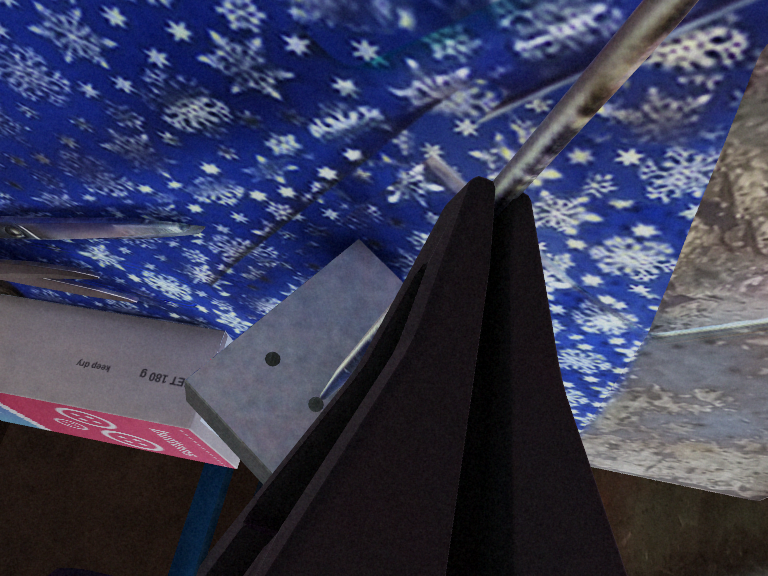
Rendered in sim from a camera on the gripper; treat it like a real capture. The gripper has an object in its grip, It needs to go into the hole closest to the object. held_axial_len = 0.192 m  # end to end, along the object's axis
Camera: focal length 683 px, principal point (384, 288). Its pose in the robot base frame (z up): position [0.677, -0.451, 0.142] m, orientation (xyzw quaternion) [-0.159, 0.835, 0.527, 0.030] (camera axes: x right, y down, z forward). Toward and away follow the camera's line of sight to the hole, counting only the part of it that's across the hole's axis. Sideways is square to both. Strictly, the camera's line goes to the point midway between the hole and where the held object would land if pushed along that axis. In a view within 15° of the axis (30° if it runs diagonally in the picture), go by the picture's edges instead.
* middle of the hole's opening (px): (315, 404)
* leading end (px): (322, 397)
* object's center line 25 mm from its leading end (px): (340, 378)
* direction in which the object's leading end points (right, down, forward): [-0.29, 0.38, 0.88]
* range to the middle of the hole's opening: 23.1 cm
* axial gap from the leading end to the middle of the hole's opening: 2.4 mm
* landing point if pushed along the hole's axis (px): (321, 399)
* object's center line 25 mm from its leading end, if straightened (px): (335, 376)
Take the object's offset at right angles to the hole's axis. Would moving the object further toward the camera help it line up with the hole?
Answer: Yes
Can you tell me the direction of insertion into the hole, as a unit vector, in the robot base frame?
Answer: [0.00, 1.00, 0.00]
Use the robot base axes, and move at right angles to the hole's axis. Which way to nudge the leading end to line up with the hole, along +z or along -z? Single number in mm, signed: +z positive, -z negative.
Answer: 2.1
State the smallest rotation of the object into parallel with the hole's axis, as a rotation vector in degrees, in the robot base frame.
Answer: [0, 0, 3]
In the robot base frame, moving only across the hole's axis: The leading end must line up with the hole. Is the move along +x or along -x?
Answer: +x
